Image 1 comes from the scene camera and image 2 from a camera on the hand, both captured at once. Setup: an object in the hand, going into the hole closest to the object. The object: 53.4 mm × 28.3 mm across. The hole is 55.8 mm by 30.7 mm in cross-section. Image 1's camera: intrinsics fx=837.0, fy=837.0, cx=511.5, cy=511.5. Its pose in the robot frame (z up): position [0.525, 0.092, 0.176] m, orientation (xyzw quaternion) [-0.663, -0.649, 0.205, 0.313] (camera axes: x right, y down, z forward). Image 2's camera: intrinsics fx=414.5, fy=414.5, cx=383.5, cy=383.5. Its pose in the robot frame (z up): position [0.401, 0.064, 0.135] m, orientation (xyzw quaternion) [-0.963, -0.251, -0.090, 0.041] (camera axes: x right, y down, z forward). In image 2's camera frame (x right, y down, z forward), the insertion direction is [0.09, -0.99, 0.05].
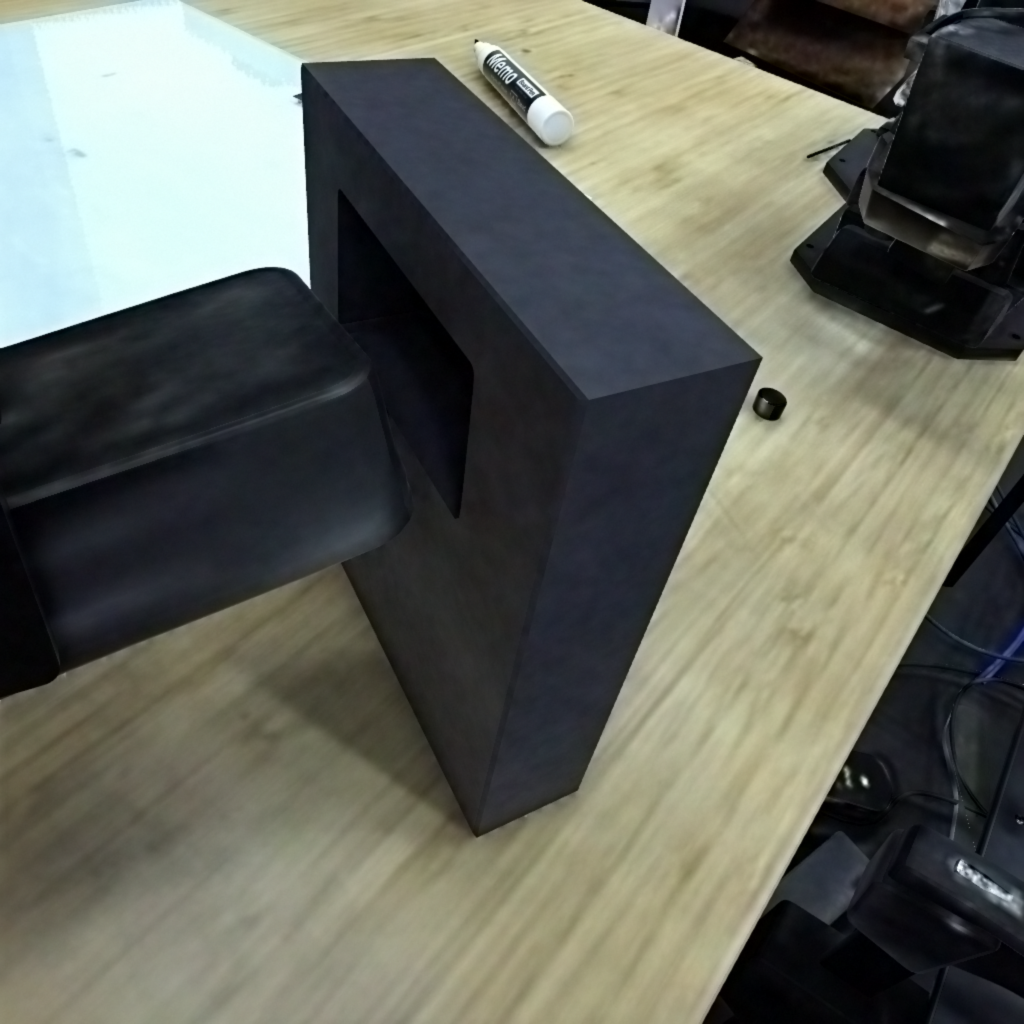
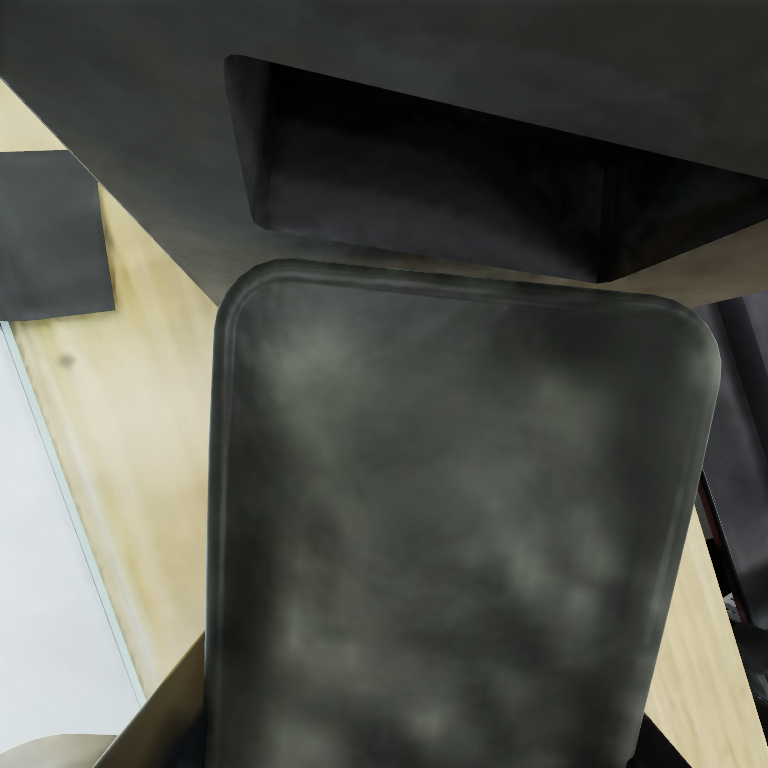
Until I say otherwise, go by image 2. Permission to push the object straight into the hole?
Not yet. Swing the object's rear end 2.5 deg right and 9.2 deg closer to the camera, pivoting on its leading end. Twist it 11.8 deg clockwise, as seen from its rear end. Move the object 3.1 mm right and 5.6 mm closer to the camera. Then push it straight in.

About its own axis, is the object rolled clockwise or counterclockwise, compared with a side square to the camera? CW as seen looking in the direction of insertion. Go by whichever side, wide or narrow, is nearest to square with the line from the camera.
Clockwise
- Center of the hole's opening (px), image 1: (395, 348)
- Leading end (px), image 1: (356, 382)
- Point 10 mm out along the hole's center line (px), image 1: (337, 359)
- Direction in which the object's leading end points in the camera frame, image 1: [0.88, -0.38, 0.29]
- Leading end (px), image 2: (455, 282)
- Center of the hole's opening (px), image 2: (486, 215)
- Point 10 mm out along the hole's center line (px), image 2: (480, 299)
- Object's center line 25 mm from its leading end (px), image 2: (433, 467)
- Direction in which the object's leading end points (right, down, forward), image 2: [0.10, -0.99, -0.11]
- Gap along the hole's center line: 6.4 mm
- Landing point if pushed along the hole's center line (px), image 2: (459, 235)
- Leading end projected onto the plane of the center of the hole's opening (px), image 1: (391, 375)
